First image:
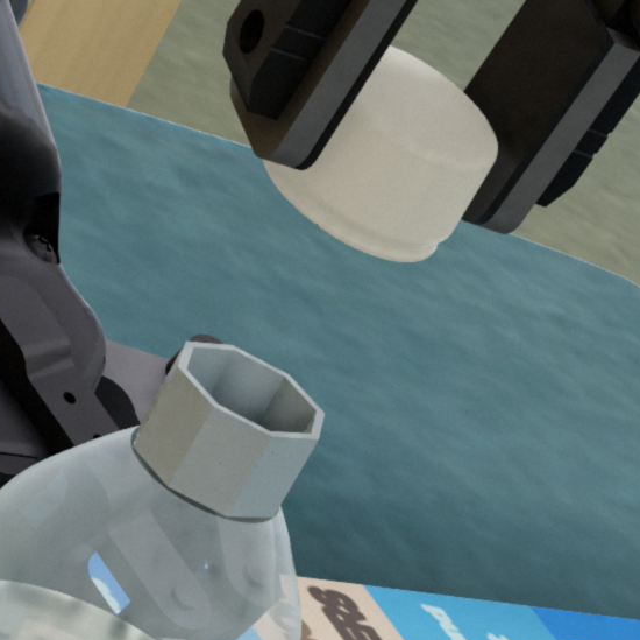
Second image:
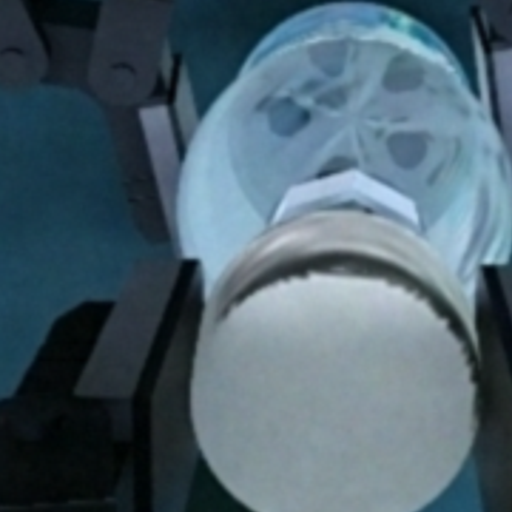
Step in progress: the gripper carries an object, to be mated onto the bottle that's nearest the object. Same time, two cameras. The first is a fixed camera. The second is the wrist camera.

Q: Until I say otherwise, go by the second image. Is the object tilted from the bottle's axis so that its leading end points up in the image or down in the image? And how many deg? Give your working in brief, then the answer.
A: Leading end at [338, 333]
10 mm back along its center line: [337, 369]
If it were straight, that would be at [336, 360]
The difference has a component of 8.9 px down in the image
At about 9.01 px/mm, that's 8.9 / 9.01 = 1.0 mm
Its tail end leans asin(1.0 / 10) = 6° that way, so its leading end points up in the image
Answer: Up, 6 deg

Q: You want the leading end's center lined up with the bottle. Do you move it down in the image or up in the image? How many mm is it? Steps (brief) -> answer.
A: Leading end at [338, 333], bottle at [343, 280]
Gap along the axis ≈ 33.8 mm
Pushed straight on, it lands at [342, 261]
Its miss has a component of 18.4 px up in the image
Scale that way ≈ 7.08 px/mm
Offset = 18.4 / 7.08 = 2.6 mm
Answer: Down, 2.6 mm

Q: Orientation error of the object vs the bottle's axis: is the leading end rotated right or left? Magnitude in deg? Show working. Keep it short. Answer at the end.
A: Leading end at [338, 333]
10 mm back along its center line: [337, 369]
If it were straight, that would be at [336, 360]
The difference has a component of 1.0 px right
At about 9.3 px/mm, that's 1.0 / 9.3 = 0.1 mm
Its tail end leans asin(0.1 / 10) = 1° that way, so its leading end points left
Answer: Left, 1 deg

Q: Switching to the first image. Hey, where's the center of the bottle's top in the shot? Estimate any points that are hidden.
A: [252, 389]

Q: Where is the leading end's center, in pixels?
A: [348, 196]

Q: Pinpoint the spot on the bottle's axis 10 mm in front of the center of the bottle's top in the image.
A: [282, 336]

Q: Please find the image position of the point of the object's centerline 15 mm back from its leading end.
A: [400, 118]

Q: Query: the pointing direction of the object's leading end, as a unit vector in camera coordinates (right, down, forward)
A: [-0.52, 0.73, 0.44]

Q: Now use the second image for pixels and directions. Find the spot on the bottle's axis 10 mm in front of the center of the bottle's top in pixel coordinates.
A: [342, 299]

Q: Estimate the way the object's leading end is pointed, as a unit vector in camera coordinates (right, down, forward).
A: [-0.03, -0.22, 0.98]

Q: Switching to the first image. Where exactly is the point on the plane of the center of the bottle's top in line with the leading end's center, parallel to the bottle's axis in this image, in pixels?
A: [245, 379]

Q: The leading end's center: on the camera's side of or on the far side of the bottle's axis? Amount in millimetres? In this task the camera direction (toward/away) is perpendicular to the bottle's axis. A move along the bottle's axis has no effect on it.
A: Far side, 2.1 mm

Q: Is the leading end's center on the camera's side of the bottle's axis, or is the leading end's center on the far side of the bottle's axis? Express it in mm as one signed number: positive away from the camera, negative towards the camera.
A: 2.1

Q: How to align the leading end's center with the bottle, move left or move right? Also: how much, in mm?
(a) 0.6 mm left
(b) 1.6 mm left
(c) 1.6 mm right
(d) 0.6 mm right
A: c

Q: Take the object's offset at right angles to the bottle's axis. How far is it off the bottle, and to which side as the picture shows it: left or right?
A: 1.6 mm to the left
